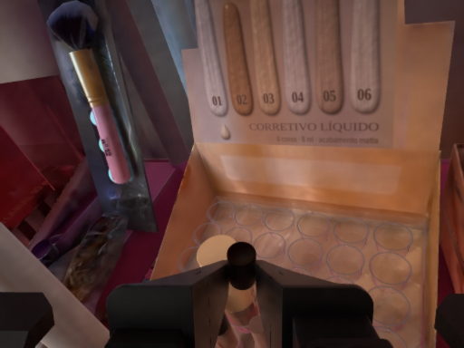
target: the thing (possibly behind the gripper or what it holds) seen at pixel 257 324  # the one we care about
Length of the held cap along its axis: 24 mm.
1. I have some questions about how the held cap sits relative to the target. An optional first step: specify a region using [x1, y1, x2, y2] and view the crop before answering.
[190, 208, 330, 348]
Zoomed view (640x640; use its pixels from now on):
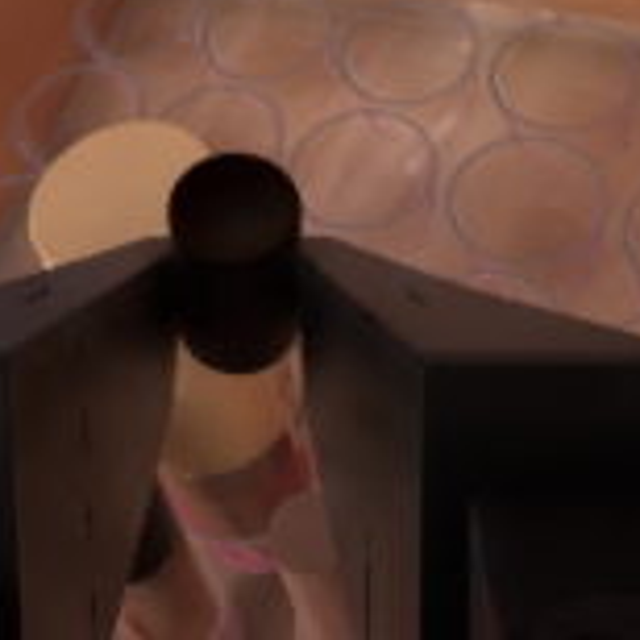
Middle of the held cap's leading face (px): [239, 320]
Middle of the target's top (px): [309, 532]
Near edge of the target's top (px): [325, 571]
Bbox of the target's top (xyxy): [267, 490, 351, 574]
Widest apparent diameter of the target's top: 88 px
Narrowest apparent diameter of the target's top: 81 px
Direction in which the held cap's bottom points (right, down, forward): [0.05, 0.75, 0.66]
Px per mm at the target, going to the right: 7.9
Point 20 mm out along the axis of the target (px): [274, 449]
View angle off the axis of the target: 29.2°
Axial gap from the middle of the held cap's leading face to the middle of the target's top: 35 mm
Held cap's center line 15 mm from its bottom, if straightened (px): [207, 243]
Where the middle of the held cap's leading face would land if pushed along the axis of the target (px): [300, 472]
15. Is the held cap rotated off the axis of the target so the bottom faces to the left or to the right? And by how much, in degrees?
Left, 10.3°
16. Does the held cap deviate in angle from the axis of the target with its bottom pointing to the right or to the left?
Left
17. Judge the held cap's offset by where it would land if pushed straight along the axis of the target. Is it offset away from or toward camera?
Away
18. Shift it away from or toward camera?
Toward
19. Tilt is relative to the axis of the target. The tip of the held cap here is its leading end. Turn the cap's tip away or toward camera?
toward
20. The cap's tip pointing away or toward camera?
away
